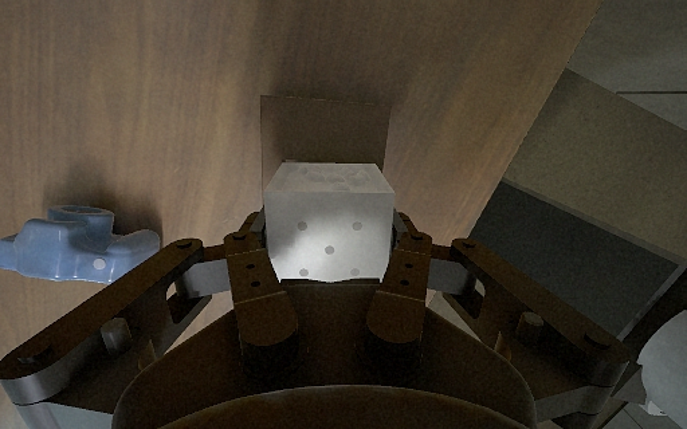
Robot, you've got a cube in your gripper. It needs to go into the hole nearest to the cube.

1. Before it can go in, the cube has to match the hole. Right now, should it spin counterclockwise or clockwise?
clockwise

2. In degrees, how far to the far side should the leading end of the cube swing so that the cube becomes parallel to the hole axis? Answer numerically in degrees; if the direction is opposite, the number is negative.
1

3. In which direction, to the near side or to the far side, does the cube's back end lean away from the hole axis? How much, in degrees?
1 degree to the far side

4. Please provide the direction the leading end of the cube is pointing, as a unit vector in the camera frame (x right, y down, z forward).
[-0.05, -0.39, 0.92]

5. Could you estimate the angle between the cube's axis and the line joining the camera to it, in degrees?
21

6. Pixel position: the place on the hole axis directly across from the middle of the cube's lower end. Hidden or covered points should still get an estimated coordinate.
[321, 214]

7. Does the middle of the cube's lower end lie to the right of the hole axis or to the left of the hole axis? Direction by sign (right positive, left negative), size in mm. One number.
4

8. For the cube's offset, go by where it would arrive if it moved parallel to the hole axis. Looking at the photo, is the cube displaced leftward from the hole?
No

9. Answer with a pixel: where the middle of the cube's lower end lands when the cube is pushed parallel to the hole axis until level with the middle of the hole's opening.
[328, 195]

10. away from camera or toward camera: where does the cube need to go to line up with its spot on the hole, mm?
away from camera, 5 mm

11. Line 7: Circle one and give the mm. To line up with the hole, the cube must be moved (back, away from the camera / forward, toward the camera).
Back, away from the camera, 5 mm

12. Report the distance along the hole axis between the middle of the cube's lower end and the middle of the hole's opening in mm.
Unclear at this size: roughly 5 to 25 mm. A closer look would settle it.

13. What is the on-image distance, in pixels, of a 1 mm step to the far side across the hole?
1.4

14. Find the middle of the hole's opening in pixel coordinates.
[322, 201]
